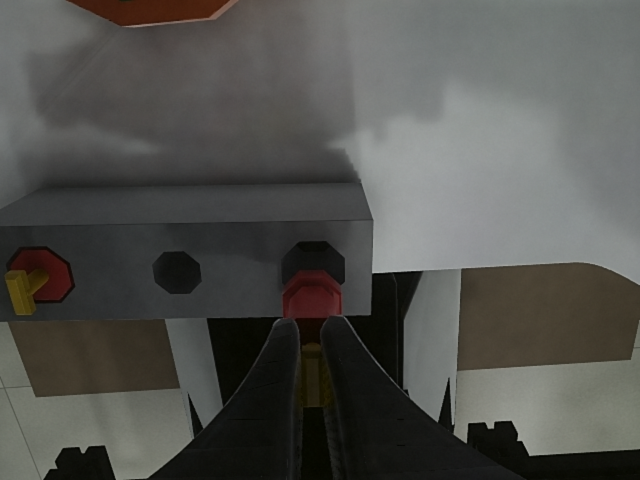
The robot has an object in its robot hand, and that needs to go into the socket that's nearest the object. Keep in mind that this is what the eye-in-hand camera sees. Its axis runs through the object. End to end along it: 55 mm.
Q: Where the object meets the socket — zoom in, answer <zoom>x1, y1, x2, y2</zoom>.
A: <zoom>120, 150, 450, 480</zoom>
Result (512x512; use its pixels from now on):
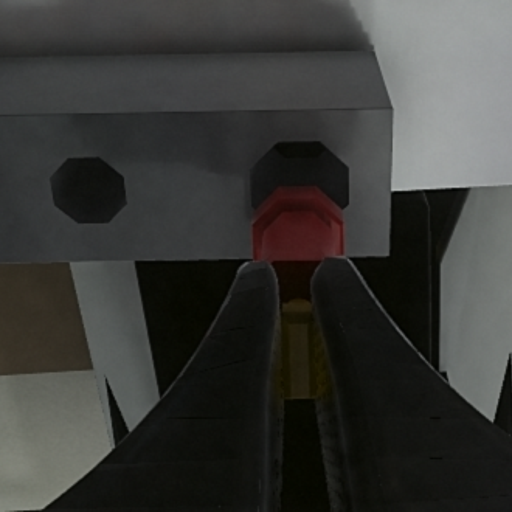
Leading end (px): (298, 226)
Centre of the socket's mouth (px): (299, 187)
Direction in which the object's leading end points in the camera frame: [-0.02, -0.25, 0.97]
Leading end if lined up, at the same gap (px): (299, 194)
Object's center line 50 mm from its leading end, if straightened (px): (295, 384)
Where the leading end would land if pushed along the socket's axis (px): (298, 218)

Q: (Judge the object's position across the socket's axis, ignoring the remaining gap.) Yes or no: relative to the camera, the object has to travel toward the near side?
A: Yes

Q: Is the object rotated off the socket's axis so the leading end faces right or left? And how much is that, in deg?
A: 0 degrees

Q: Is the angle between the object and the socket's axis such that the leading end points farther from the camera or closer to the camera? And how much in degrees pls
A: Farther, 8 degrees

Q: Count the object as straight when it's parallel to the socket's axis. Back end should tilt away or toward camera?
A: away
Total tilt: 8 degrees
